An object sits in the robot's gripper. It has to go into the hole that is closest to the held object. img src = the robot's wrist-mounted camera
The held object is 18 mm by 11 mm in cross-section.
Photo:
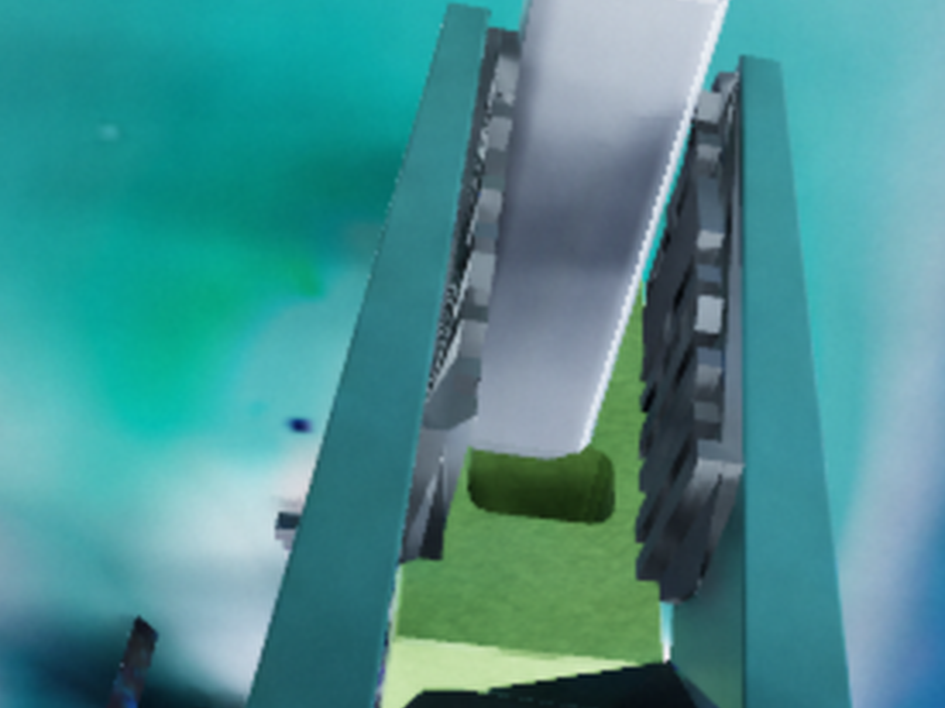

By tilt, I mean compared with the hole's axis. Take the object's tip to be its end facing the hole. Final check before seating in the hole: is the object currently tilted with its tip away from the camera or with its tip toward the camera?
It is tilted with its tip 5° away from the camera.

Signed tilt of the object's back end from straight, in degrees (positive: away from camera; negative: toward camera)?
-5°

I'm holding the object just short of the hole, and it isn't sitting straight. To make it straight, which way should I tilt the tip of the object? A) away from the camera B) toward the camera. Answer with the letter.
B

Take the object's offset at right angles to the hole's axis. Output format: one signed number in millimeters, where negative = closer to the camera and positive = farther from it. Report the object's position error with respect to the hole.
-11.3

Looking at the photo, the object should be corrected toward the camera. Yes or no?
No

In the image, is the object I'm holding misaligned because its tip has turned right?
No

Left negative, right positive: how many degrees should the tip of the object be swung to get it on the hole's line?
2°

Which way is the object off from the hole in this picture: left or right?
left
